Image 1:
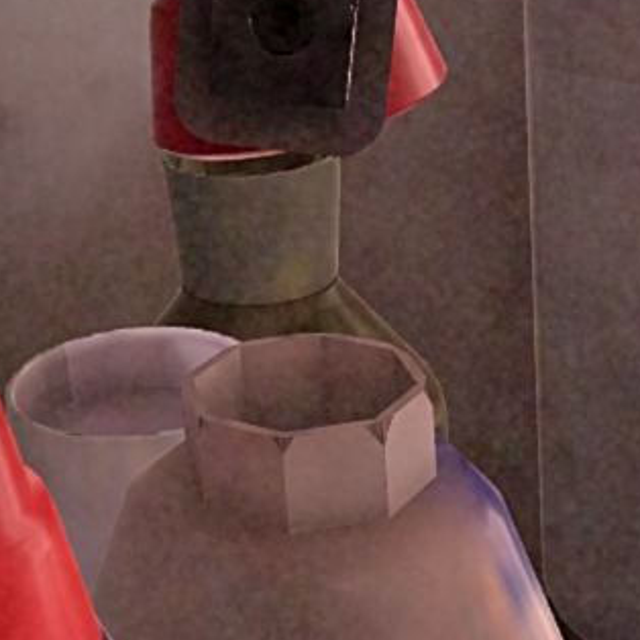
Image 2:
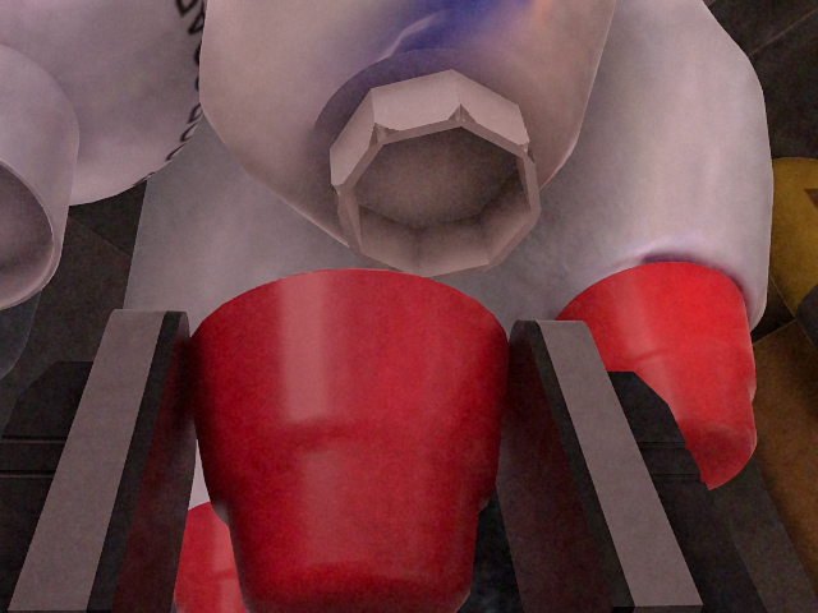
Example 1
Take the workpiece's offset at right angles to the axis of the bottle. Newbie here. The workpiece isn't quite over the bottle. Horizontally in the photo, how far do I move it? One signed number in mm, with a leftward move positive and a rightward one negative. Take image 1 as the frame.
+2 mm

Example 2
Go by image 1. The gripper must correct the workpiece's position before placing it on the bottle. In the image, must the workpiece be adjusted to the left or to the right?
To the left

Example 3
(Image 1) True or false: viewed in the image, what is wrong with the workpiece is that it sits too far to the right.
True

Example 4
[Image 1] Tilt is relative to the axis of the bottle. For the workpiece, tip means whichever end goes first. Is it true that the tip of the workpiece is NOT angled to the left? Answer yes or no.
yes

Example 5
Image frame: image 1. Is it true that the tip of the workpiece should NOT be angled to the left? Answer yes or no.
no

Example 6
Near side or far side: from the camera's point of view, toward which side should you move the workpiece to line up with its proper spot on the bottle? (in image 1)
Near side
